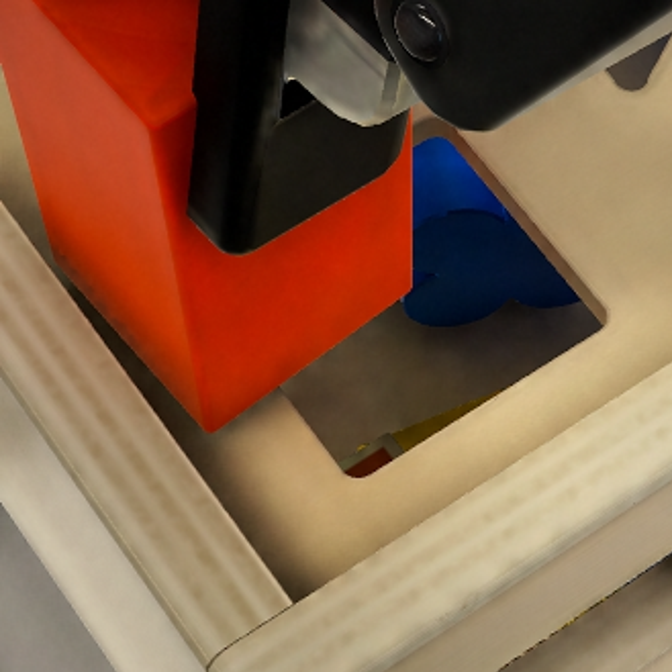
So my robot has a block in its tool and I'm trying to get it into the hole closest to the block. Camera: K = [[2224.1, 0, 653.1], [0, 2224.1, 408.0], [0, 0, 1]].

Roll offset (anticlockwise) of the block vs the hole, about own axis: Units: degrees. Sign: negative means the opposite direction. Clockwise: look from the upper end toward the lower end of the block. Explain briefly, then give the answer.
Across its lower end, its midline runs from [128, 349] to [335, 205]
Matched to the hole, that would run from [120, 339] to [343, 214]
So it's rolled about 6° anticlockwise
Answer: +6

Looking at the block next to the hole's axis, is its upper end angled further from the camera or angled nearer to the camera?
nearer

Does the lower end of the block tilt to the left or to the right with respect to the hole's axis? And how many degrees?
3 deg left

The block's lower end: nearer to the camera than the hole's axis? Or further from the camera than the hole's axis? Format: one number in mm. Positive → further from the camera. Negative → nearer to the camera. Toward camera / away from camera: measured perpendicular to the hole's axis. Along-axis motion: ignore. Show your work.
Lower end at [234, 275], hole at [398, 289]
Gap along the axis ≈ 1.3 mm
Pushed straight in, it lands at [235, 281]
Its miss has a component of 36.9 px further from the camera
Scale that way ≈ 7.66 px/mm
Offset = 36.9 / 7.66 = 4.8 mm
Answer: +4.8

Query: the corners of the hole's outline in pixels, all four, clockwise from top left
[182, 258], [439, 110], [615, 320], [353, 485]

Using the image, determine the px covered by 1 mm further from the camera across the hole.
7.7

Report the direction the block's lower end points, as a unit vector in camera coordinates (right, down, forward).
[-0.10, 0.44, 0.89]

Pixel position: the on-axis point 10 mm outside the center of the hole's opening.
[392, 242]

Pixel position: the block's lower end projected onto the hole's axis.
[397, 283]

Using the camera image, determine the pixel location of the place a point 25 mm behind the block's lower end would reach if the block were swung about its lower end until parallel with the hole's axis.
[201, 150]
